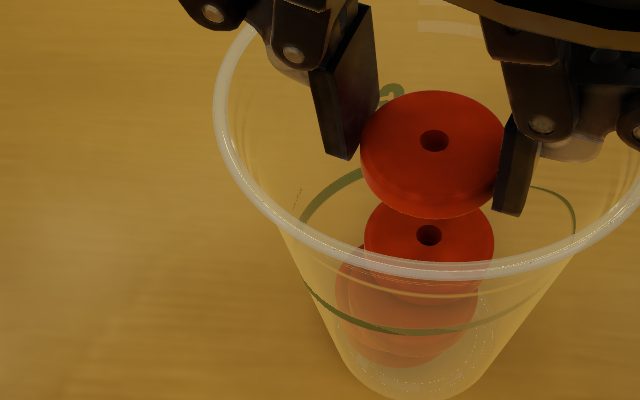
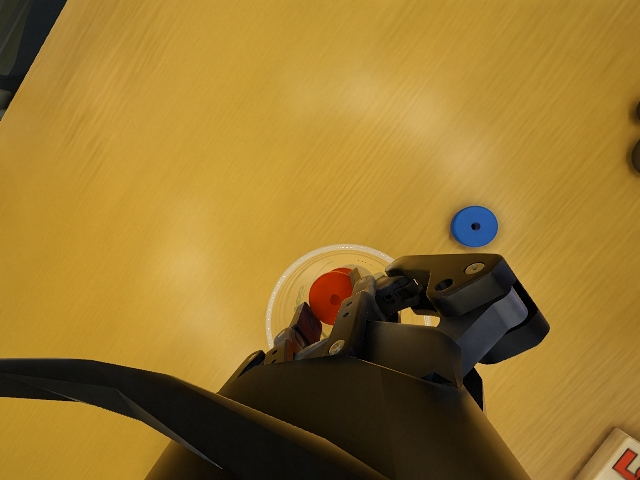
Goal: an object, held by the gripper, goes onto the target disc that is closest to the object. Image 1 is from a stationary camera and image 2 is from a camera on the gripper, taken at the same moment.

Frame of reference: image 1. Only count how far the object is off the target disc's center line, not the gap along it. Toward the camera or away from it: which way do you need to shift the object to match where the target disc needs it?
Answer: Toward

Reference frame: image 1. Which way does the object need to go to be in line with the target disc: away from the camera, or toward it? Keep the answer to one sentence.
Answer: It needs to go toward the camera.

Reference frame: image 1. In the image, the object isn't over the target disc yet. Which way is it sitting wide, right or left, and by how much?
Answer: Left, 1.1 mm

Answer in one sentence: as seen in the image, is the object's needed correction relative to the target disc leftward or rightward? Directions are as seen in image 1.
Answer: Its needed correction is rightward.

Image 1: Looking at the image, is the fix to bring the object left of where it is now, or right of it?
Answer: The fix is to bring it right.
